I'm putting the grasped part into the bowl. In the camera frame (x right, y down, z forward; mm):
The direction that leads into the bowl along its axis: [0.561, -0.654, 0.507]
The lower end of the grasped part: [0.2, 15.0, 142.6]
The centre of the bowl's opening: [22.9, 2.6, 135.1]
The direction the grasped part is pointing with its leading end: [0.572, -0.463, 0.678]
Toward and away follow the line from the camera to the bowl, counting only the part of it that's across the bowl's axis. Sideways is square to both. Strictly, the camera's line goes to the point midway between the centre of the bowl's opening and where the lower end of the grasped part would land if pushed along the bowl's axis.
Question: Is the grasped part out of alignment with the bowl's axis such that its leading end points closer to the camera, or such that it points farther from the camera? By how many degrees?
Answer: Farther, 13 deg

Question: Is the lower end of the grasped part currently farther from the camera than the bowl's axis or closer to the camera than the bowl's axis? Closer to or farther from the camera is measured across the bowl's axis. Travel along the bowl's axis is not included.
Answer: Farther

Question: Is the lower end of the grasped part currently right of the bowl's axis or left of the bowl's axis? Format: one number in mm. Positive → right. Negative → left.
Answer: -11
